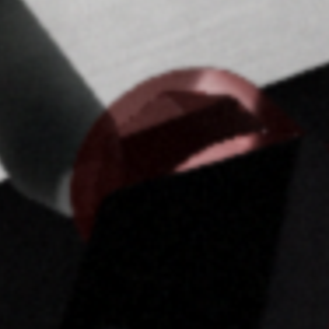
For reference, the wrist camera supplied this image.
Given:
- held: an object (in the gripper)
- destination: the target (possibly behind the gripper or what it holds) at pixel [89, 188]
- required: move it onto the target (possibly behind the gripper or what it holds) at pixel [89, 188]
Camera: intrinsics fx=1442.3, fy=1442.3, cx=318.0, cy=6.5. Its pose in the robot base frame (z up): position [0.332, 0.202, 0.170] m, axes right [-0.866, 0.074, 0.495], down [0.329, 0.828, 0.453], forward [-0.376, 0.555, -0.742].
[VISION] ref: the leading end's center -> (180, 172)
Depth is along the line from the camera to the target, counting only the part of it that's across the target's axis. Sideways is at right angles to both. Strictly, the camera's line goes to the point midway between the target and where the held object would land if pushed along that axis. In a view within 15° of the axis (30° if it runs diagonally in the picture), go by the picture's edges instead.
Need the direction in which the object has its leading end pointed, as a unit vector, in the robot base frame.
[-0.04, 0.15, -0.99]

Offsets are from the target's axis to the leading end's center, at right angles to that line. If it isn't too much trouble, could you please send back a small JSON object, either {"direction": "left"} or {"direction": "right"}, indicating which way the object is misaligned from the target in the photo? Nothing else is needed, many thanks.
{"direction": "right"}

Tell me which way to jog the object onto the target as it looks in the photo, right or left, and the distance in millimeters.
Left, 9.4 millimeters

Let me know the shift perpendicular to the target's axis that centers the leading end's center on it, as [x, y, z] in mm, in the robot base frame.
[10.2, -0.9, 0.0]

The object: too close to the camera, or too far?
Too far

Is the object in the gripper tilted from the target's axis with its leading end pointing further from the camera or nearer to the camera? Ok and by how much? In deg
Further, 9 degrees
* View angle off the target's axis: 42 degrees
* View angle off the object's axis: 34 degrees
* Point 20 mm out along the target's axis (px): (162, 293)
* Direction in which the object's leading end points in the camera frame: [-0.44, -0.34, 0.83]
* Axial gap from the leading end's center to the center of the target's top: 2.5 mm
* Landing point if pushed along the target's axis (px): (171, 161)
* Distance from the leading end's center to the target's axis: 10.3 mm
